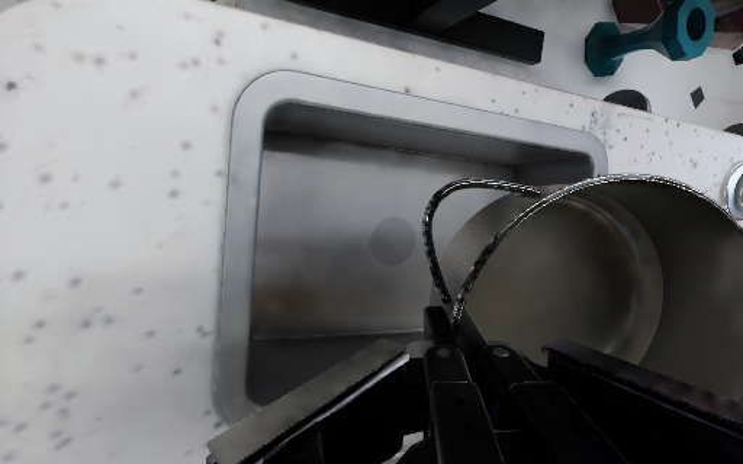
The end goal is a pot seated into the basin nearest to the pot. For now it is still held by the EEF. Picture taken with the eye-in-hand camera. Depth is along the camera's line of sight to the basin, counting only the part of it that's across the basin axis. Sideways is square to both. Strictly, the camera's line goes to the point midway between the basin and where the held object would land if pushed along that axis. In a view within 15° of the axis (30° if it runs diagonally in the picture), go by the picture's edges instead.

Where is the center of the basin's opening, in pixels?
(445, 266)
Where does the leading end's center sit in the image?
(535, 296)
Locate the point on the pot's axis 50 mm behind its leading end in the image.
(595, 333)
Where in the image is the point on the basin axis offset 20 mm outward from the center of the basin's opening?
(465, 275)
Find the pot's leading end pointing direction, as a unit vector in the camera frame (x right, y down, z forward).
[-0.10, -0.14, 0.99]
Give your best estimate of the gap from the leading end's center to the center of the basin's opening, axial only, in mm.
46.1 mm
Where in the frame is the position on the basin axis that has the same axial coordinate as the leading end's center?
(497, 288)
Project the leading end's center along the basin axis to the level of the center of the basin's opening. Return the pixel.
(479, 274)
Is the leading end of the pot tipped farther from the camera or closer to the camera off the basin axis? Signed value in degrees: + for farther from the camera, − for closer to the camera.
+17
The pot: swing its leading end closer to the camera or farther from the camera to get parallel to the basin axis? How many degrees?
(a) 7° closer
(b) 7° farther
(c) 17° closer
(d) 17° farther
c
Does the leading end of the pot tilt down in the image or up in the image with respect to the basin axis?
Up
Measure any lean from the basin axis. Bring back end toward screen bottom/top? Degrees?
Toward screen top, 6°
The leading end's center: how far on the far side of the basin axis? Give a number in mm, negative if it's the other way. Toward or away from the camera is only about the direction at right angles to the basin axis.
+26.5
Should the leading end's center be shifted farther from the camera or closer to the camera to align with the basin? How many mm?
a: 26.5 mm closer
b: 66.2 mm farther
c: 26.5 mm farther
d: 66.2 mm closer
a
